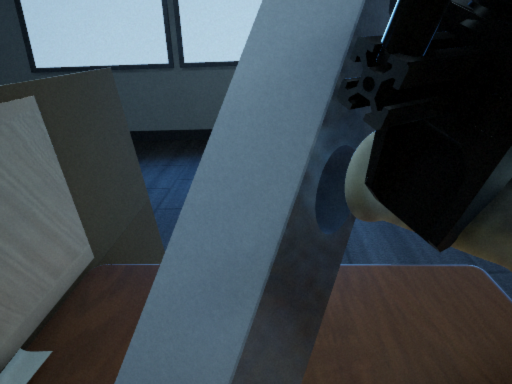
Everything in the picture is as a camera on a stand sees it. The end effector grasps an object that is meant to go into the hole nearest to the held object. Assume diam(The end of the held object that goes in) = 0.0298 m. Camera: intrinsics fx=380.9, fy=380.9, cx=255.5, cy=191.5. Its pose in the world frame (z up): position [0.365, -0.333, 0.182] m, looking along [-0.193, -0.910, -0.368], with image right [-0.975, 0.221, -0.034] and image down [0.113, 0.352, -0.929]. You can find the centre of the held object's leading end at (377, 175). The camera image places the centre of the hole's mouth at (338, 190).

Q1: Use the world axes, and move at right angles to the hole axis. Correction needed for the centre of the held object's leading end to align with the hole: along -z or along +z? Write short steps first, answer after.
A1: Move down in the image ≈ 7.2 mm, along [0.29, 0.23, -0.93]
Move farther from the camera ≈ 2.5 mm, along [-0.73, -0.57, -0.37]
z: 7.2 × -0.93 + 2.5 × -0.37 = -7.6 mm
So: -z
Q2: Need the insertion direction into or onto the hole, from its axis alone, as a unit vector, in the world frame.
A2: [0.62, -0.79, 0.00]
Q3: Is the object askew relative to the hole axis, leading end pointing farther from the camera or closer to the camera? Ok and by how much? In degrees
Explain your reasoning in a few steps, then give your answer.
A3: If it were straight, the object would be seen about 70° from end-on
It's seen about 54° from end-on
Its tail end leans 70 - 54 = 16° closer to the camera, so its leading end points farther from the camera
So: Farther, 16°
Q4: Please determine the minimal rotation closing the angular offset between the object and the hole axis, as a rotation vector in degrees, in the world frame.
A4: [-1, -1, 17]
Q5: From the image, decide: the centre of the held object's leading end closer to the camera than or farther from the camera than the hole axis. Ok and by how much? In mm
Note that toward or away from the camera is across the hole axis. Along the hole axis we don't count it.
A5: Closer, 2.5 mm
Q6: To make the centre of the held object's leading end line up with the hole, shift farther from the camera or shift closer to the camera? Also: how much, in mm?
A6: Farther, 2.5 mm
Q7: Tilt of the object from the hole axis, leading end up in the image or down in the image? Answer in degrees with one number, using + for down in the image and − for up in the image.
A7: -4
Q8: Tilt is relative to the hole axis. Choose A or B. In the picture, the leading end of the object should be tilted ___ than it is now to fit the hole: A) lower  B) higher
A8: A
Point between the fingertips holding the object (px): (432, 205)
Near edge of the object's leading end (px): (347, 167)
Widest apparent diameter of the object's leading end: 95 px
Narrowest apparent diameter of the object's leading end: 58 px
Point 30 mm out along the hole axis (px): (430, 211)
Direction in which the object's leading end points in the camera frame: [-0.56, -0.26, 0.79]
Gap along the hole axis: 13.0 mm
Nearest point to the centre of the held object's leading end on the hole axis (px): (375, 198)
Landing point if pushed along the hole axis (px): (340, 168)
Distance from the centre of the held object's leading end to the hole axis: 7.6 mm
